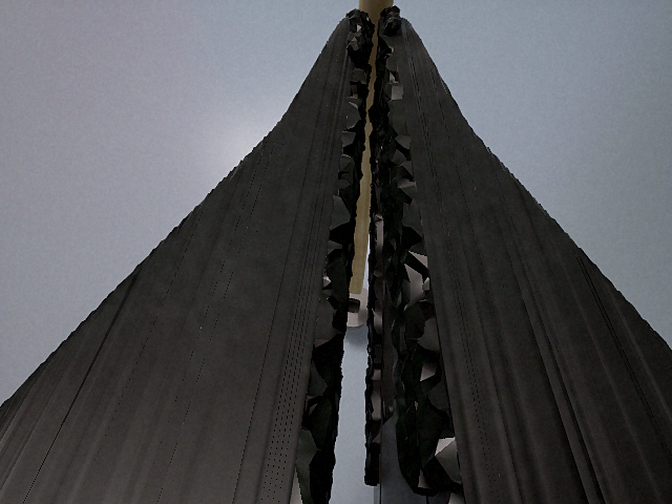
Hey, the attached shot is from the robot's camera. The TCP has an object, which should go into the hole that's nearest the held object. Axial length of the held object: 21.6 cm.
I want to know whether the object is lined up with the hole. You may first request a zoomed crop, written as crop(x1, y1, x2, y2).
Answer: crop(300, 240, 410, 350)
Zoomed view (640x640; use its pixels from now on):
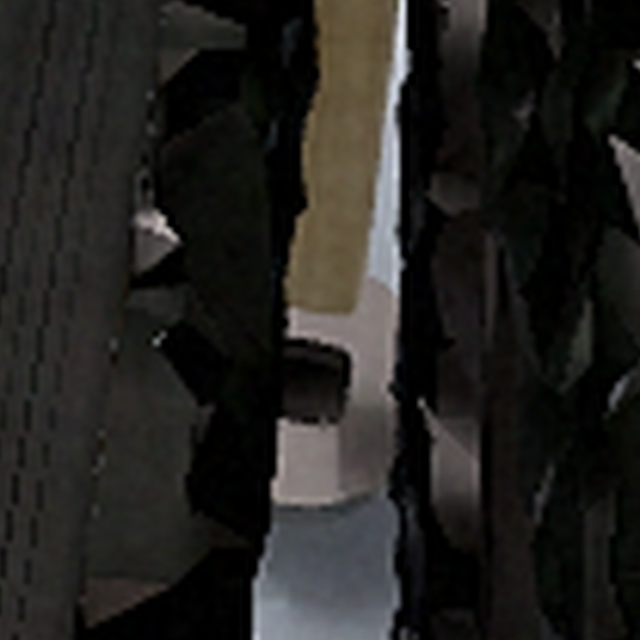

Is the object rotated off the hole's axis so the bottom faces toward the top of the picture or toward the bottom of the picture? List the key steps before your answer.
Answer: Bottom at (323, 276)
50 mm back along its center line: (336, 93)
If it were straight, that would be at (340, 181)
The difference has a component of 88.8 px toward the top of the picture
At about 14.64 px/mm, that's 88.8 / 14.64 = 6.1 mm
Its back end leans asin(6.1 / 50) = 7° that way, so its bottom points toward the bottom of the picture
Final answer: Down

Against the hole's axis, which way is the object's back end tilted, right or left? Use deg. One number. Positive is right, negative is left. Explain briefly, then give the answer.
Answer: Bottom at (323, 276)
50 mm back along its center line: (336, 93)
If it were straight, that would be at (340, 181)
The difference has a component of 3.9 px left
At about 14.87 px/mm, that's 3.9 / 14.87 = 0.3 mm
Its back end leans asin(0.3 / 50) = 0° that way
Final answer: 0

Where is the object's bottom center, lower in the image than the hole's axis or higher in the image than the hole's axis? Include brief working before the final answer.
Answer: Bottom at (323, 276), hole at (308, 381)
Gap along the axis ≈ 32.9 mm
Pushed straight in, it lands at (314, 320)
Its miss has a component of 61.5 px toward the top of the picture
Scale that way ≈ 10.59 px/mm
Offset = 61.5 / 10.59 = 5.8 mm
Final answer: Higher

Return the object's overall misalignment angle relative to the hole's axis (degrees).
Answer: 7 degrees

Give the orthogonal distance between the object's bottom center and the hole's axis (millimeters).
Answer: 5.9 mm
